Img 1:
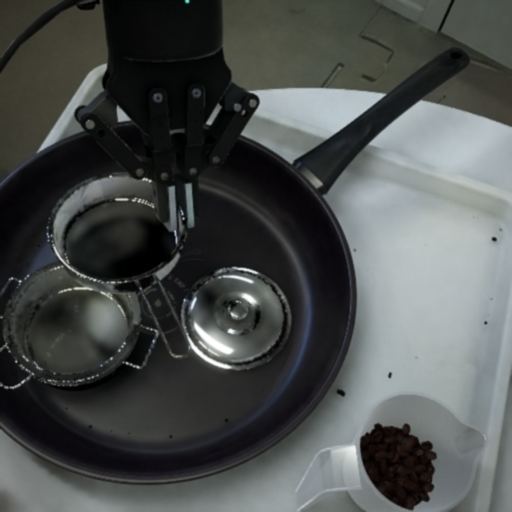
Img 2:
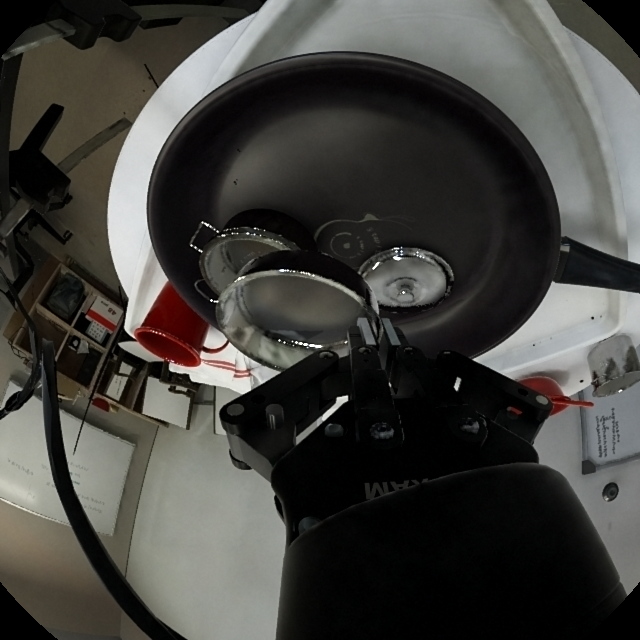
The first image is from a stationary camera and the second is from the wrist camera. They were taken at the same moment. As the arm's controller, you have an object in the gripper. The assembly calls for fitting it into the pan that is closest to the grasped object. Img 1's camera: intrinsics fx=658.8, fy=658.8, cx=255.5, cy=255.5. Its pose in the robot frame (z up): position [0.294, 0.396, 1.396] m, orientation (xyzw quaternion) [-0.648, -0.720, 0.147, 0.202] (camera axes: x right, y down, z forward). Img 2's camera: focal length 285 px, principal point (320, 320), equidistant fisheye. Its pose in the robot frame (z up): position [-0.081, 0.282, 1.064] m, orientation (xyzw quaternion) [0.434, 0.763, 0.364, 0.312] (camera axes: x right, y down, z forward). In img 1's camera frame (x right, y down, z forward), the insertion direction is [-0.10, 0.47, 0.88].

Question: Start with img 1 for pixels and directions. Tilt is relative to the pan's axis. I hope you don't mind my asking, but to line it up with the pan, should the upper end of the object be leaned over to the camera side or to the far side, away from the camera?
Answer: Camera side
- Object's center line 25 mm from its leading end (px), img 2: (296, 337)
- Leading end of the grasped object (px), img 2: (304, 304)
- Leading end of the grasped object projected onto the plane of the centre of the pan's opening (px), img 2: (312, 270)
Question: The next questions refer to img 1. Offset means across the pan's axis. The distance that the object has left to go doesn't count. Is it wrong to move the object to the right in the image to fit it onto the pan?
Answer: No
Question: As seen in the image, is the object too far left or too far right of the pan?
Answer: Too far left
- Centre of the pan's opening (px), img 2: (343, 291)
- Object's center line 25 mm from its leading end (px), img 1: (118, 223)
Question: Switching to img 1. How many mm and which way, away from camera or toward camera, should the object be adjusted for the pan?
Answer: 14.3 mm toward the camera.
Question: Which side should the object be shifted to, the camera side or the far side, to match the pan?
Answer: The camera side, 14.3 mm.
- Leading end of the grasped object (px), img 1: (121, 244)
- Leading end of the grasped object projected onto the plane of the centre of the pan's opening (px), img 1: (124, 262)
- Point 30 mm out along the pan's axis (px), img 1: (157, 257)
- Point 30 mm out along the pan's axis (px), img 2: (337, 325)
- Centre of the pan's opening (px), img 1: (158, 275)
